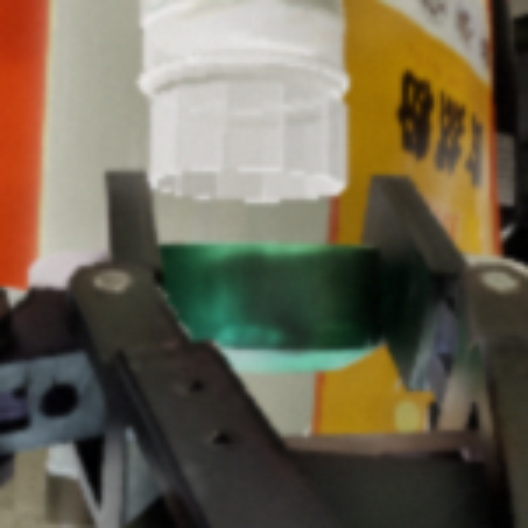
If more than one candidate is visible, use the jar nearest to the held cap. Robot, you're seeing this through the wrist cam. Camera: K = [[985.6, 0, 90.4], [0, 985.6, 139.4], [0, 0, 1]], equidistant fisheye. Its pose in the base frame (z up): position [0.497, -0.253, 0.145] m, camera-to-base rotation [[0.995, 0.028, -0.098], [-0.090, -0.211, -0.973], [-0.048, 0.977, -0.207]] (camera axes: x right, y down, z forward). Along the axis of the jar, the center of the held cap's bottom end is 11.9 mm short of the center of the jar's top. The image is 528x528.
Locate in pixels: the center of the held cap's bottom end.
[260, 247]

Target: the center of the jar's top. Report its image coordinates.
[245, 187]

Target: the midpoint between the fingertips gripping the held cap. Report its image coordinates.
[254, 218]

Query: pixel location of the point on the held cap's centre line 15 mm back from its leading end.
[258, 337]

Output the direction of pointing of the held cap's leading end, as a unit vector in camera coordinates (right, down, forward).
[0.03, -0.99, 0.14]

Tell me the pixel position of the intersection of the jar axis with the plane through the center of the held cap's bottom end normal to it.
[244, 253]

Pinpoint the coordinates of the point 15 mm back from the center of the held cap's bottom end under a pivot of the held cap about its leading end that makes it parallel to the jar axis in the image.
[257, 337]

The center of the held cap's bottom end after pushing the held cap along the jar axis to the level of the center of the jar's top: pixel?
[261, 177]

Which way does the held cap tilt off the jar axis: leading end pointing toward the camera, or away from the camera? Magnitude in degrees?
Toward, 4 degrees

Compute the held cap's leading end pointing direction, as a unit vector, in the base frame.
[-0.01, 0.07, -1.00]

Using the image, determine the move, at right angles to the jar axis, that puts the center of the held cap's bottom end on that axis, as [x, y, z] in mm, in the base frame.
[-2.1, -10.0, 0.0]

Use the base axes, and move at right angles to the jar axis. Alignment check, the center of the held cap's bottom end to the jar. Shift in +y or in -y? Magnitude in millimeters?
Unclear from this view: somewhere between 19.0 mm -y and 4.0 mm -y. I'd look again from closer, or from another side.

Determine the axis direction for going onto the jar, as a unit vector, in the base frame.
[0.00, 0.00, -1.00]

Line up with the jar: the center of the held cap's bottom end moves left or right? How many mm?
Left, 2.8 mm

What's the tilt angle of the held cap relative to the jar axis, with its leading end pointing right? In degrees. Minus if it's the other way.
-1

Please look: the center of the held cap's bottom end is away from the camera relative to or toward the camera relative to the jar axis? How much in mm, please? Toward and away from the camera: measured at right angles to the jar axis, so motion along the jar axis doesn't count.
Unclear from this view: somewhere between 14.0 mm toward and 2.0 mm away. A closer look or another angle would help.
